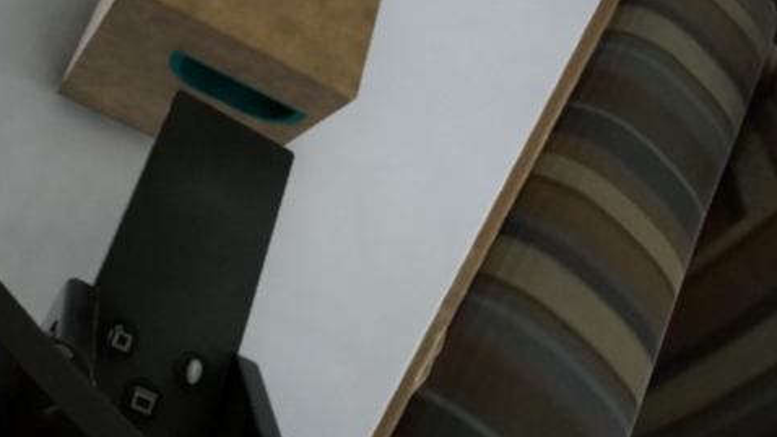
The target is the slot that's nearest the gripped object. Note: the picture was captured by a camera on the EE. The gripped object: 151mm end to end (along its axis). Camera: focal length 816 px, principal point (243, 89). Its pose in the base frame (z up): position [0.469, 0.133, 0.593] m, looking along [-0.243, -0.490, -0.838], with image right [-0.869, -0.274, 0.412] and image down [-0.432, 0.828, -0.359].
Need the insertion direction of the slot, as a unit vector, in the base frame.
[0.00, -1.00, 0.00]
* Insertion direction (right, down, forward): [0.27, -0.83, 0.49]

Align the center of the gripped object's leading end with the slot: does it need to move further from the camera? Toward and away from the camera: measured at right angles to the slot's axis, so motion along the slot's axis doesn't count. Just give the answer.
Yes
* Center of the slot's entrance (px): (232, 93)
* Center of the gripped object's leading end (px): (228, 131)

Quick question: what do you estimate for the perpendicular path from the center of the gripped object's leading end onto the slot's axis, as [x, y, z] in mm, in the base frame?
[-0.7, 0.0, -11.2]
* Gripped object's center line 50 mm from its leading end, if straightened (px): (171, 300)
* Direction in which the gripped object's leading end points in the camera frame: [0.27, -0.73, 0.63]

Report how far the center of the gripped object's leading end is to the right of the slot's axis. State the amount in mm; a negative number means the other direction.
+2.4
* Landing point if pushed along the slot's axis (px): (245, 78)

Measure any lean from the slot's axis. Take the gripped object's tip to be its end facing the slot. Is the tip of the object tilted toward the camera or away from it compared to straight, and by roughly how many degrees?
Away from the camera, 9°

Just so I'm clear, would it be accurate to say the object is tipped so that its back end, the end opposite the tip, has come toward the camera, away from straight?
Yes

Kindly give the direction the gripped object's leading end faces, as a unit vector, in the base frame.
[-0.07, -0.99, -0.15]
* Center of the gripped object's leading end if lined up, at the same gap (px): (215, 144)
